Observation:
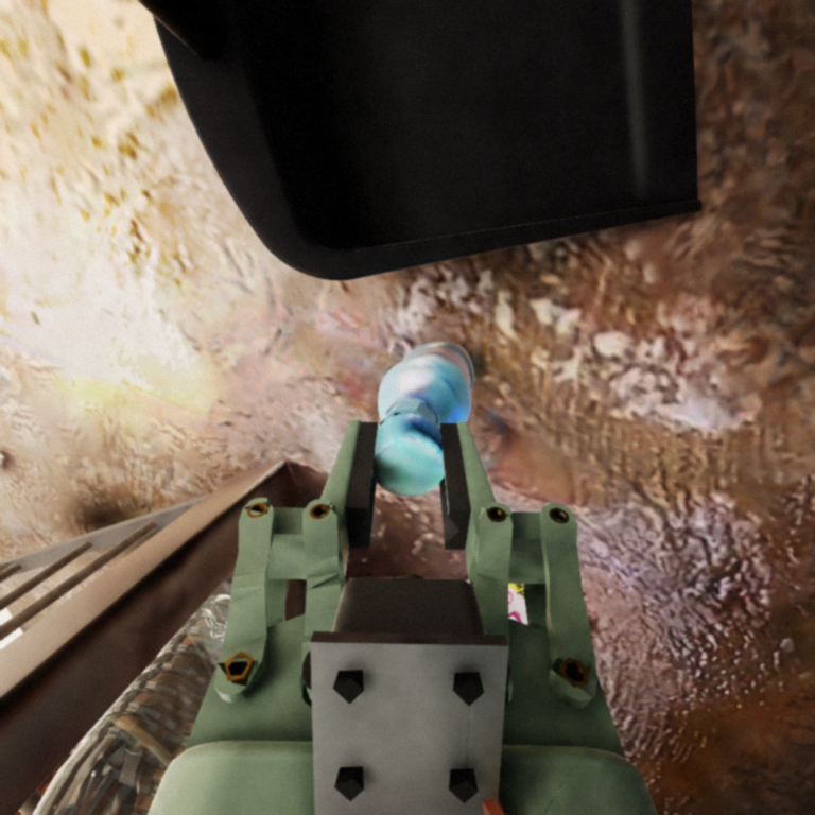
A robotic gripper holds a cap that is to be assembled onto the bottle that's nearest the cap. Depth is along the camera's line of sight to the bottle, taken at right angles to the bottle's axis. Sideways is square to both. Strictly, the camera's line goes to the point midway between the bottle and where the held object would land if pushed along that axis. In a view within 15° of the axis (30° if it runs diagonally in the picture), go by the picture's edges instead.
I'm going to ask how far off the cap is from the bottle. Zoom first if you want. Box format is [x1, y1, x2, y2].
[350, 400, 460, 510]
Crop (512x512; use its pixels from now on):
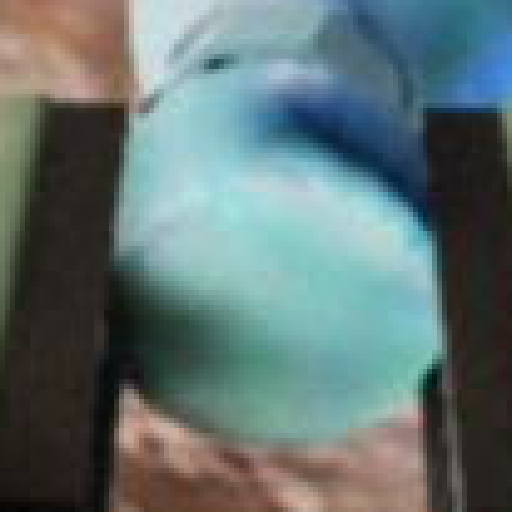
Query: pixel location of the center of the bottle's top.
(260, 162)
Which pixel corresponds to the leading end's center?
(274, 195)
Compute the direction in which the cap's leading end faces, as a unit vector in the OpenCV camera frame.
[0.01, -0.51, 0.86]
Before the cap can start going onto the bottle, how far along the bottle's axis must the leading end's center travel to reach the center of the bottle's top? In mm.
8 mm
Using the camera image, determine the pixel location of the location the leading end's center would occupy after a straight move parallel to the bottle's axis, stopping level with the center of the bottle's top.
(287, 168)
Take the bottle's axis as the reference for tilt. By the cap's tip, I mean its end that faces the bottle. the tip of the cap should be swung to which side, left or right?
right
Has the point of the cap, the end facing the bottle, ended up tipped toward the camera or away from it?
Toward the camera
